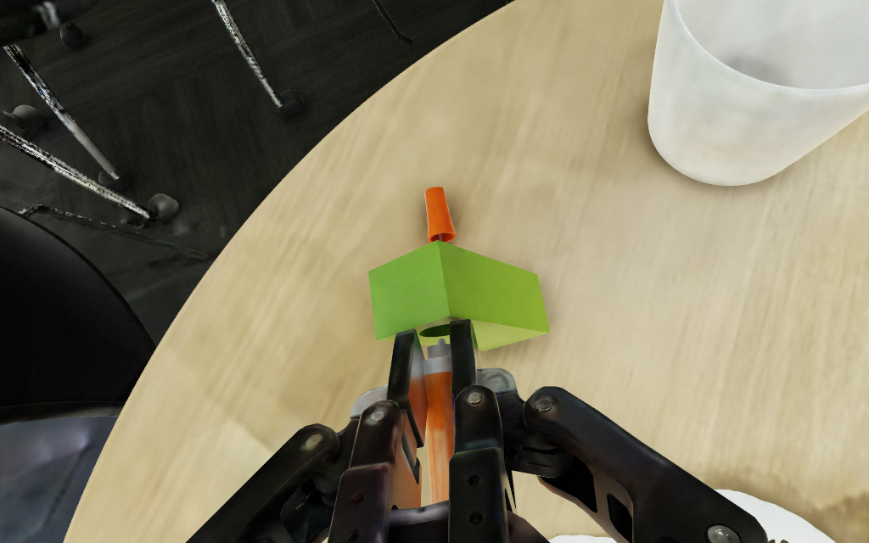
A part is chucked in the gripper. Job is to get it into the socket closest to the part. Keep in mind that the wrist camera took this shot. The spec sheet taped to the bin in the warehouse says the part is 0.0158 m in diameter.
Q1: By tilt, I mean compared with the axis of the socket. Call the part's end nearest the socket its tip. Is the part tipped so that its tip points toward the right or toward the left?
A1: Its tip points toward the right.

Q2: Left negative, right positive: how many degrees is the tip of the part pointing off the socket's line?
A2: 4°

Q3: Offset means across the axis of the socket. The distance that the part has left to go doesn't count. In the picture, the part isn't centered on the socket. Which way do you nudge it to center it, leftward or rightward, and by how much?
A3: Rightward, 1.7 mm

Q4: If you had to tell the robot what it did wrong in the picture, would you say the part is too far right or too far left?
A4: I'd say it's too far left.

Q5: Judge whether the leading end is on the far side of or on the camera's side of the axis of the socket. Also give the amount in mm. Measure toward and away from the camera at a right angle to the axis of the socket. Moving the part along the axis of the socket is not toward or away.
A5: 5.1 mm to the camera's side
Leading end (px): (441, 338)
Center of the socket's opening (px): (444, 330)
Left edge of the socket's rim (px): (419, 334)
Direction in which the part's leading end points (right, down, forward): [-0.08, -0.94, 0.32]
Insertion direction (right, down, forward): [-0.14, -0.93, 0.33]
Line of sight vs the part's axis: 79°
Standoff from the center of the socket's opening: 3.8 mm
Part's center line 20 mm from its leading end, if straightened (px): (449, 392)
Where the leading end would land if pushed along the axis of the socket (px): (439, 328)
